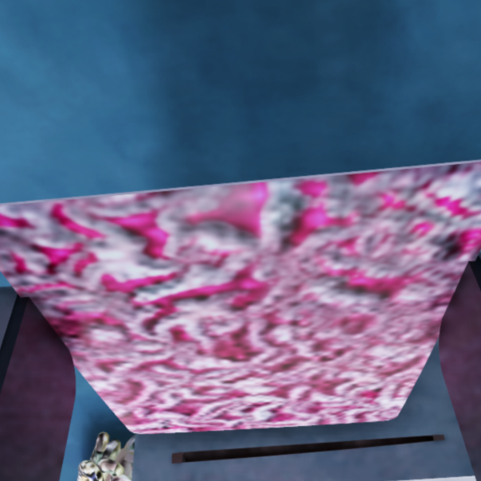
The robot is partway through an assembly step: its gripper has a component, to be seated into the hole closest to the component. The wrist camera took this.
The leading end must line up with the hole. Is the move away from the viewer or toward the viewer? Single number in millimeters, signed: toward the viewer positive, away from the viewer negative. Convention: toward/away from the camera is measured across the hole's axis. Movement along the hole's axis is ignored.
0

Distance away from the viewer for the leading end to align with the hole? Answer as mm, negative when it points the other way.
0

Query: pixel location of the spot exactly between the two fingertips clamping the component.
(252, 332)

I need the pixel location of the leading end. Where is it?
(263, 427)

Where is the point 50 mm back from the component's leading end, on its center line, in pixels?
(252, 330)

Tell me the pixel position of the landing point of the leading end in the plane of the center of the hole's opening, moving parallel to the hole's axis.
(267, 452)

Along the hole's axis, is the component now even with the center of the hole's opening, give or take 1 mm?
No

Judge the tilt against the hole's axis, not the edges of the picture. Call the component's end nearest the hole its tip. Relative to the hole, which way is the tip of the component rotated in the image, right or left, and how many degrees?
Left, 2 degrees

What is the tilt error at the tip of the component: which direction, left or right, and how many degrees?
Left, 2°

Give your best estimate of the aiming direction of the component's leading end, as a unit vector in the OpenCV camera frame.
[0.06, 0.43, 0.90]

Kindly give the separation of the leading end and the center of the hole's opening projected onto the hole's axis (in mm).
13 mm

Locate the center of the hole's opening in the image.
(306, 448)

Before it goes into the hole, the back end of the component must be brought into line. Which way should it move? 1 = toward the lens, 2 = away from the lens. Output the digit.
2

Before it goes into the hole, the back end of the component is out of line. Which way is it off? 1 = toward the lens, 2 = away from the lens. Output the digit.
1
